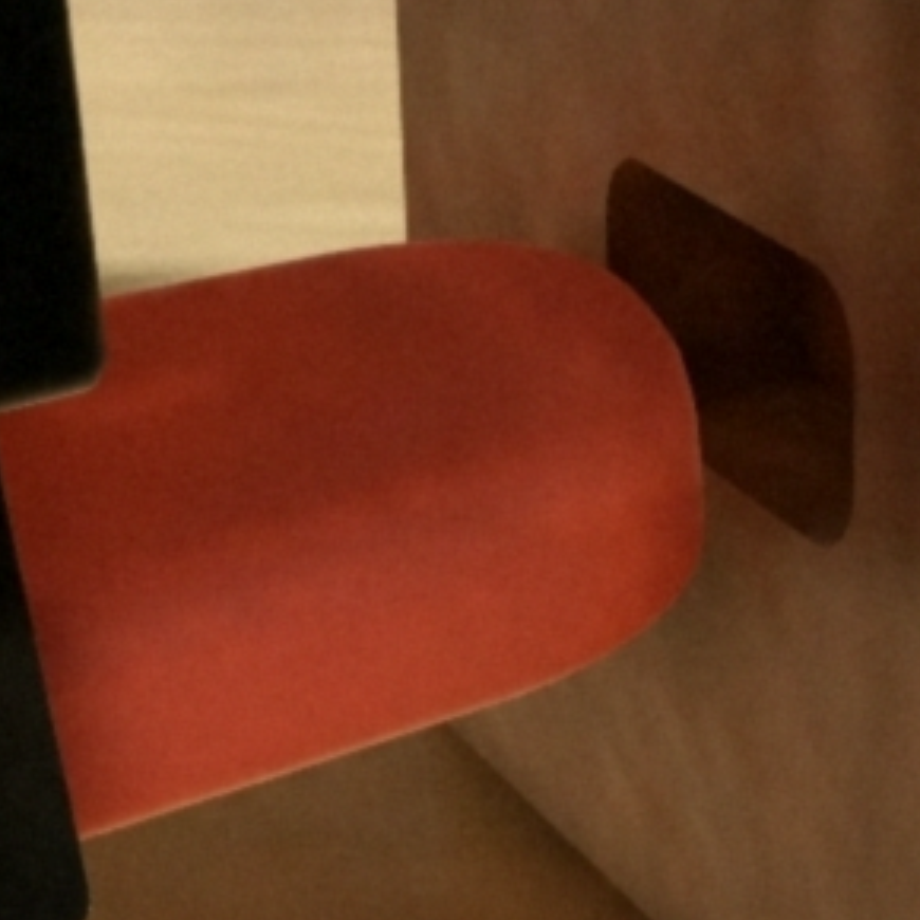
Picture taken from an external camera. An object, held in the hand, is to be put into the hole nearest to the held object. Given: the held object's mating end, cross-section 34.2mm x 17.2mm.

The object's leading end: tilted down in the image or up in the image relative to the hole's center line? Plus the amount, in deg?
4° up
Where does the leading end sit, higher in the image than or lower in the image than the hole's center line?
lower
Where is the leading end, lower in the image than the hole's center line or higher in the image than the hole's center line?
lower
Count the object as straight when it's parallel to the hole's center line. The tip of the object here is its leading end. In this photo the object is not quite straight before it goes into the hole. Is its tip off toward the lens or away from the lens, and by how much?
Toward the lens, 8°
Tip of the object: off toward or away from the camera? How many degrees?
Toward, 8°
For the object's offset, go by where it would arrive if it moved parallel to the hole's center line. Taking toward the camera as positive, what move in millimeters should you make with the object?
5 mm
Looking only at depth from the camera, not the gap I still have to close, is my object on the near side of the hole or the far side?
It's on the far side.
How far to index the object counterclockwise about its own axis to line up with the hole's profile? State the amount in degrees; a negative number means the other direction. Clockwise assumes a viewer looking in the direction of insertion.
10
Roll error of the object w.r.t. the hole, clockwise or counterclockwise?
clockwise
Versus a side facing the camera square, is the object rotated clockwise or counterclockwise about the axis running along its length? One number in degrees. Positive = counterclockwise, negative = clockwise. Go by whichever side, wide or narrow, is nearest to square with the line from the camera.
-34
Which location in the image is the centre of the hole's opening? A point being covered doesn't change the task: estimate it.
(723, 346)
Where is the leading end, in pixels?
(669, 406)
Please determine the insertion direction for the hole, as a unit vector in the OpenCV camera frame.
[0.89, -0.19, 0.42]
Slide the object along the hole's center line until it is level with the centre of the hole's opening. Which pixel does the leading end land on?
(697, 401)
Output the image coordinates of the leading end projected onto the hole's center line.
(694, 351)
